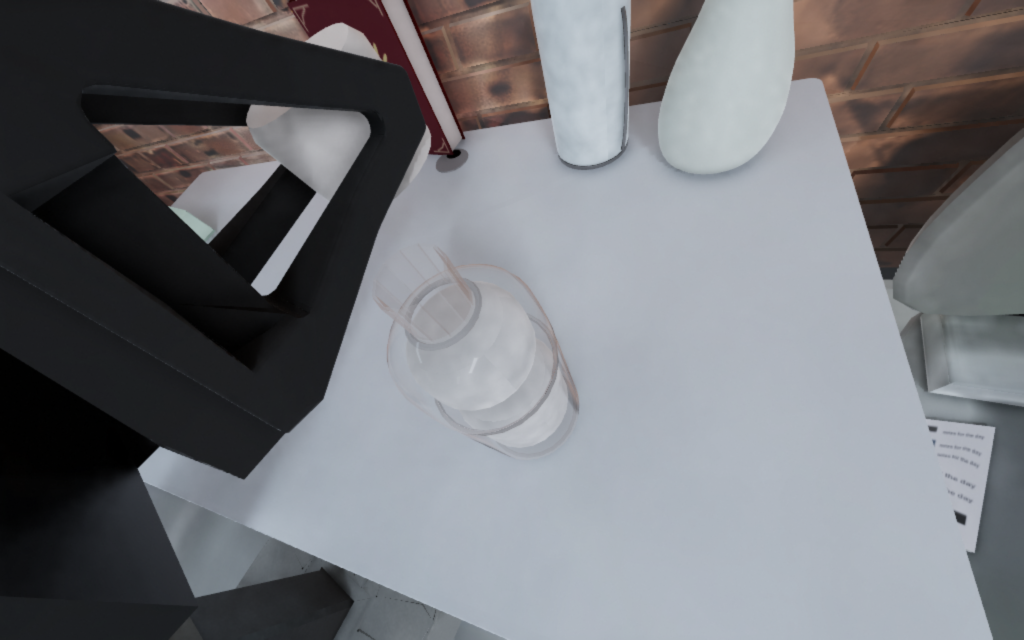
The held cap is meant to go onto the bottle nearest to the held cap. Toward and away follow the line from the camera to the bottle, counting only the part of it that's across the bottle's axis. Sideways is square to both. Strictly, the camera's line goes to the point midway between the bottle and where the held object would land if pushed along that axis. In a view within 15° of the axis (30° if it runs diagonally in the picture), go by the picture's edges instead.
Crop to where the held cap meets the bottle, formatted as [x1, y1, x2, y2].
[220, 70, 550, 400]
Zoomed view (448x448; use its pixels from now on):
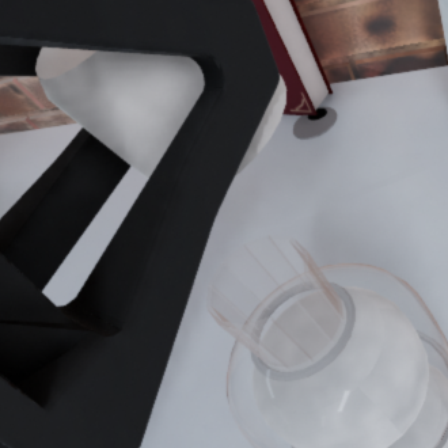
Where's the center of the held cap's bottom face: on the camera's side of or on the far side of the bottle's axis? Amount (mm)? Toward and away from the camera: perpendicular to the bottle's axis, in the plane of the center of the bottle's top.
9.4 mm to the far side
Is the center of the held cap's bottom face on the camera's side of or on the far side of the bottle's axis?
far side
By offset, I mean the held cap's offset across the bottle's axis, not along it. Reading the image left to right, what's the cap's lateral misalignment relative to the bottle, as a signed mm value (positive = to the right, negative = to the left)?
+16.1 mm
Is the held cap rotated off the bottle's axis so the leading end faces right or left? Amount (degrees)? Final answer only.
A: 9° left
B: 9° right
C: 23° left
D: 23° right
B
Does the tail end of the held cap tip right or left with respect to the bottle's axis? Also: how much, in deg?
9° left
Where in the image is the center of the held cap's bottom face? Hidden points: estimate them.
[220, 132]
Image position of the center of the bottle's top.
[256, 279]
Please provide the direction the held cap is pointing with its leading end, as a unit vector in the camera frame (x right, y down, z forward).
[0.40, 0.37, 0.84]
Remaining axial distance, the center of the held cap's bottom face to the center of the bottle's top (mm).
32.8 mm
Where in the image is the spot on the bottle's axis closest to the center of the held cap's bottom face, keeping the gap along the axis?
[175, 191]
